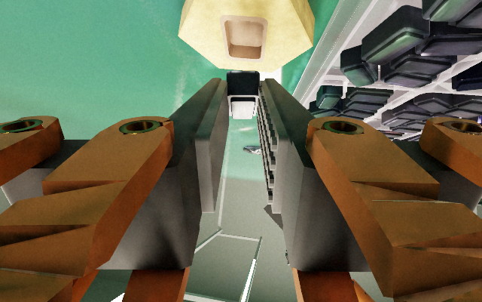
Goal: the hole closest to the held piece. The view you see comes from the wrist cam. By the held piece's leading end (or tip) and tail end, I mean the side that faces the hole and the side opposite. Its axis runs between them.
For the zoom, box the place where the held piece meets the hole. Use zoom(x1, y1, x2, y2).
zoom(150, 0, 330, 180)
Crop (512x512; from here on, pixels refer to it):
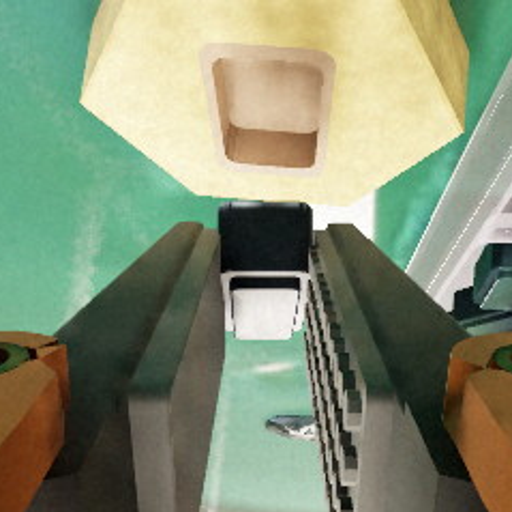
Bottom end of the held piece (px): (263, 241)
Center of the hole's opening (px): (268, 119)
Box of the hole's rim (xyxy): [209, 55, 324, 170]
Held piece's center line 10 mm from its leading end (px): (264, 298)
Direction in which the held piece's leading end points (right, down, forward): [0.00, -0.98, 0.18]
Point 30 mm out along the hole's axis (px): (250, 277)
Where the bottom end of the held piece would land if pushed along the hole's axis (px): (279, 100)
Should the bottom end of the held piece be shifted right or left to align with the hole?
Left
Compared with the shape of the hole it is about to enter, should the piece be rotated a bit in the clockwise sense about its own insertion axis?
No
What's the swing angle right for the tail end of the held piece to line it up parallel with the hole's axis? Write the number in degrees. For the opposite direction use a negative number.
-6
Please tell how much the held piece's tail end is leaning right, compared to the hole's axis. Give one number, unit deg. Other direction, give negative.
6
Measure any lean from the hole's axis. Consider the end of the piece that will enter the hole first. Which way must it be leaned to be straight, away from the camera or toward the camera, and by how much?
Toward the camera, 2°
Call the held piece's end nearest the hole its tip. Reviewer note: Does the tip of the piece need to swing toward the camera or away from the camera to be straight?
The tip needs to swing 2° toward the camera.
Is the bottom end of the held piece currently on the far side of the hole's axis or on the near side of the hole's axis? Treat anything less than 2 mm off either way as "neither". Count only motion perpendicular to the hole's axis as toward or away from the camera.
Near side
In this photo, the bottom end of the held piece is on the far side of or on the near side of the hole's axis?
Near side
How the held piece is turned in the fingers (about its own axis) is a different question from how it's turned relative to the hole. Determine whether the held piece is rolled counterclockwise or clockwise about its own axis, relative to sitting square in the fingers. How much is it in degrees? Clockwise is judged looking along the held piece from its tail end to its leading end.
Clockwise, 1°
